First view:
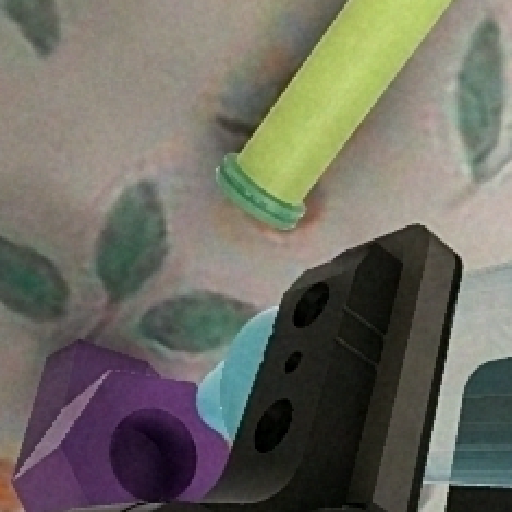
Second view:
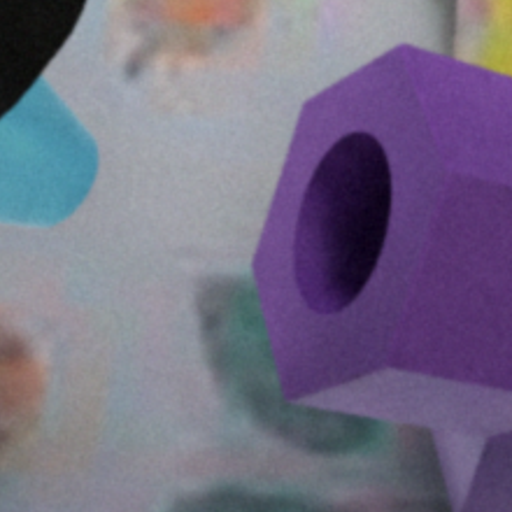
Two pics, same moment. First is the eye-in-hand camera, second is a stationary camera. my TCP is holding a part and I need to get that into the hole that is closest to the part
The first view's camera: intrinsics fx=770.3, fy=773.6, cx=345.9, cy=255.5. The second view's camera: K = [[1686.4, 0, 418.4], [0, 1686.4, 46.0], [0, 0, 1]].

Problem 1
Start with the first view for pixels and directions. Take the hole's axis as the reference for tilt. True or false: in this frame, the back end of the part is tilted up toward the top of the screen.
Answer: False
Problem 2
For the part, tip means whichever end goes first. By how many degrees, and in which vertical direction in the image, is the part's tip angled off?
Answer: 14° up
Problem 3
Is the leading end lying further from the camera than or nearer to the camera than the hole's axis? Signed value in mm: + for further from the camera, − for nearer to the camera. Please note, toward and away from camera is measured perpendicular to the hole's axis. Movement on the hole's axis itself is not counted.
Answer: -2.2
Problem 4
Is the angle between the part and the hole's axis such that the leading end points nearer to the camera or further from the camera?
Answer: further
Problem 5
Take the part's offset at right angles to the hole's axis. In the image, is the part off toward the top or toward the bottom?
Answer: Top
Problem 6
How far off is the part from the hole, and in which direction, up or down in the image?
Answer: 2.6 mm up
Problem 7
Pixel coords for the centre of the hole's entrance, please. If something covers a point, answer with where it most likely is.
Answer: (154, 454)
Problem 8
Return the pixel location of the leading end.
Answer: (218, 400)
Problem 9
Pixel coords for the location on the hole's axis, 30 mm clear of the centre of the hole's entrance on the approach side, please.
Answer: (221, 413)
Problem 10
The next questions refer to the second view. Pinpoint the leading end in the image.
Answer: (69, 183)
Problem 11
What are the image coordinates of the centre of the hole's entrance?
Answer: (340, 222)
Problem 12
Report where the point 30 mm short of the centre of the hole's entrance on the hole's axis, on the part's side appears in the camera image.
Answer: (109, 166)
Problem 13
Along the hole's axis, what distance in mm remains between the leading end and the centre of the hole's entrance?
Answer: 34.7 mm
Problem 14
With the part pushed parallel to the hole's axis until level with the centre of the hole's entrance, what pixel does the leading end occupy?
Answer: (342, 246)
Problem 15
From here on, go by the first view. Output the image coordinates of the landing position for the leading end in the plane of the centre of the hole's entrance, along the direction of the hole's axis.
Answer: (142, 449)
